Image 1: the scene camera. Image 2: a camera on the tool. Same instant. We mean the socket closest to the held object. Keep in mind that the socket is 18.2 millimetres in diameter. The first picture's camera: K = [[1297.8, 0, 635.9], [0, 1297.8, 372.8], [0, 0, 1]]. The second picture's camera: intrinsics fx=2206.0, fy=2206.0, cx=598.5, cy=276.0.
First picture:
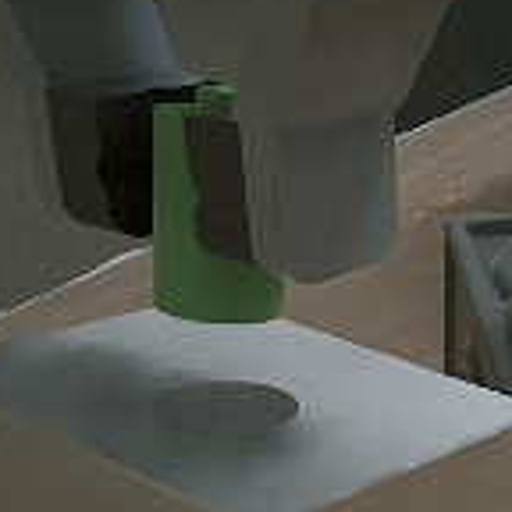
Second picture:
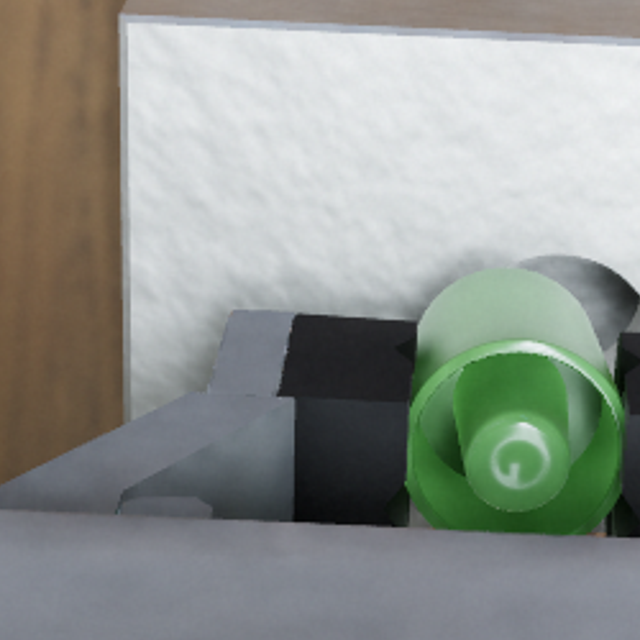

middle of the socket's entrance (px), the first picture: [222, 407]
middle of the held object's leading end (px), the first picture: [218, 309]
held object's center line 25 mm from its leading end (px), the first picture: [231, 107]
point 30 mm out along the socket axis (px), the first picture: [216, 166]
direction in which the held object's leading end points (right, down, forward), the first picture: [-0.14, 0.95, 0.26]
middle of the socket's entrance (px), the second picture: [555, 349]
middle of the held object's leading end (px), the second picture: [504, 354]
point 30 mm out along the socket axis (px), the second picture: [574, 501]
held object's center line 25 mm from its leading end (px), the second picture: [516, 455]
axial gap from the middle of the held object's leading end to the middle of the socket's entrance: 10.6 mm
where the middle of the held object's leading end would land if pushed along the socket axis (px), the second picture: [501, 308]
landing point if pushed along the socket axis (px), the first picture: [221, 388]
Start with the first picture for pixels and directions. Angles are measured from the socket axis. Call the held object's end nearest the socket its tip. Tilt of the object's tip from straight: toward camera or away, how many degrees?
Toward, 3.5°
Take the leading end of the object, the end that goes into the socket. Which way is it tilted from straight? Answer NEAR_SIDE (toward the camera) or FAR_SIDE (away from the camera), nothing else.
NEAR_SIDE
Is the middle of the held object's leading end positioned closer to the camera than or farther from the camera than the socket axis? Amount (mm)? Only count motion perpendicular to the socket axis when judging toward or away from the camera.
farther, 6.4 mm
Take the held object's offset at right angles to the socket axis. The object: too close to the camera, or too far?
Too far
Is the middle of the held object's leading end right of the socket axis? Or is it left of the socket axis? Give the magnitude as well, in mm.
left, 0.2 mm
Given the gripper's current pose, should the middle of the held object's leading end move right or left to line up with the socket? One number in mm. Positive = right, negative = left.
+0.2
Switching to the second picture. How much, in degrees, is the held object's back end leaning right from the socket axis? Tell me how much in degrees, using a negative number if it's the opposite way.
+1.0
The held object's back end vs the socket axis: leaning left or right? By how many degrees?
right, 1.0°
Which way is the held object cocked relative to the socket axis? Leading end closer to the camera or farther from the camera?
farther
